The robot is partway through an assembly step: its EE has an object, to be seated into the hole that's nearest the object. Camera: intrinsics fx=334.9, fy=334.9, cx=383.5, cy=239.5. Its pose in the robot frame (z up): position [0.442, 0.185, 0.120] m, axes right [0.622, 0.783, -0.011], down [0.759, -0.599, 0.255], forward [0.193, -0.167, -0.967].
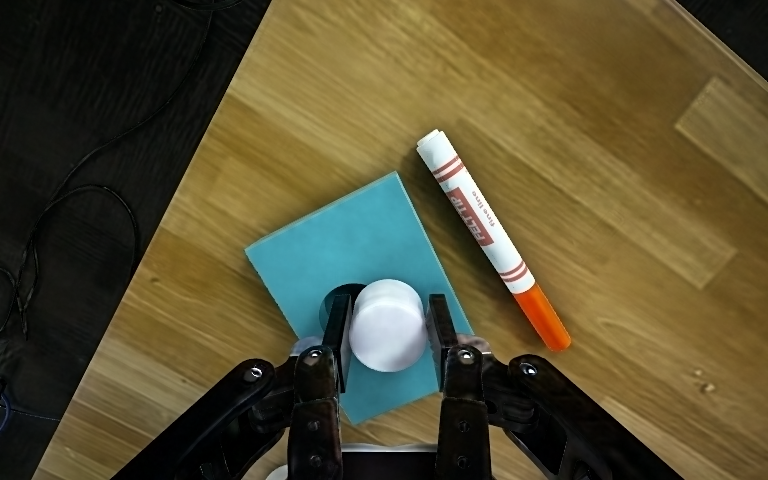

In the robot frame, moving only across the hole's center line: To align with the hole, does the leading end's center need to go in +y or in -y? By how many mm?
15.5 mm -y

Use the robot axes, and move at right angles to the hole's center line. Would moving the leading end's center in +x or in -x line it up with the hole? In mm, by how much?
7.4 mm -x

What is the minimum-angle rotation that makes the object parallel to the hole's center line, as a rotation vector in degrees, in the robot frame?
[0, 1, 0]

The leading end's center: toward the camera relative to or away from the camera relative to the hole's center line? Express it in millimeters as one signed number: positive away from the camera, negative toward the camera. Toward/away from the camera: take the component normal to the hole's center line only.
-5.5

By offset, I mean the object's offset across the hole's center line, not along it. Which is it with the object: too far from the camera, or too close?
Too close to the camera, 5.5 mm.

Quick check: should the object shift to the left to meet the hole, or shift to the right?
It should shift to the left.

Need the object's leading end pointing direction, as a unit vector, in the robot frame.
[0.01, 0.00, -1.00]
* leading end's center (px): (388, 311)
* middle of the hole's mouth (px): (355, 317)
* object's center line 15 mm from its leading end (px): (388, 326)
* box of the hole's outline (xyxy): [318, 283, 391, 349]
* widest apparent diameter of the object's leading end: 69 px
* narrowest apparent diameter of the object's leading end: 63 px
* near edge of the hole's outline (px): (358, 283)
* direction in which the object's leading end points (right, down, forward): [0.02, -0.25, 0.97]
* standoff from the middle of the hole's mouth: 1.1 mm
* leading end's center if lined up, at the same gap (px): (354, 318)
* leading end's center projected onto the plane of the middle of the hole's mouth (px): (388, 310)
